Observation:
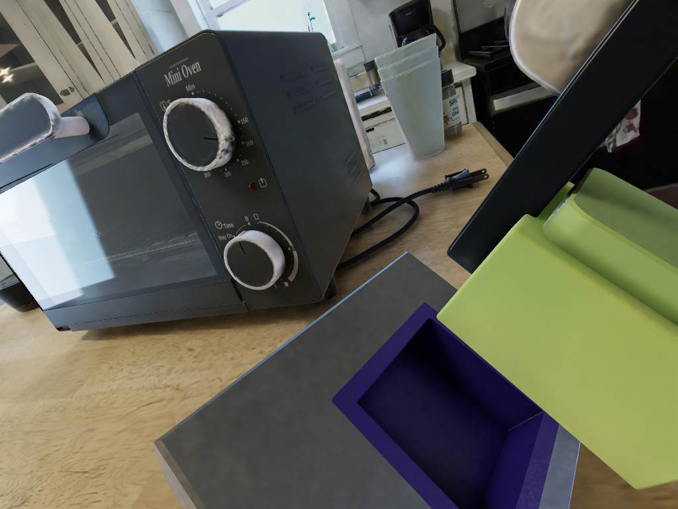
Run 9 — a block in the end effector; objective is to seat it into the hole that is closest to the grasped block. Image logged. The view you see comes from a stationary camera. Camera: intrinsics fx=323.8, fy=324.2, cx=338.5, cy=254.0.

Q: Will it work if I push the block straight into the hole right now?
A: Yes. It's lined up and straight, so slide it straight in.
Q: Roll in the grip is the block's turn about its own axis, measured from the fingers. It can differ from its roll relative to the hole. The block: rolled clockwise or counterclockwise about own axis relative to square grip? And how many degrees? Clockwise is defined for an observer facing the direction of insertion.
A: 0 deg
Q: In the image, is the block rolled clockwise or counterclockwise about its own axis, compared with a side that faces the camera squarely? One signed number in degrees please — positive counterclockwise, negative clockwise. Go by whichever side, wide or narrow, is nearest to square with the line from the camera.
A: 15
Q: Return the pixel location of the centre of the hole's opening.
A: (457, 407)
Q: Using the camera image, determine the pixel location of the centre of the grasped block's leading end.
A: (548, 336)
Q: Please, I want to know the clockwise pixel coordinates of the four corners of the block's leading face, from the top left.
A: (497, 248), (642, 351), (637, 492), (434, 317)
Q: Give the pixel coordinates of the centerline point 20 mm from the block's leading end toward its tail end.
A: (654, 257)
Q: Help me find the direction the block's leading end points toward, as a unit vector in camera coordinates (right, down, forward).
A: [-0.30, 0.70, 0.65]
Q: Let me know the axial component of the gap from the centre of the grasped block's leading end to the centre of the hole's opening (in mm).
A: 31.1 mm
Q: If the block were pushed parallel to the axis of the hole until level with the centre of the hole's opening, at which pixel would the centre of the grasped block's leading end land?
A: (455, 405)
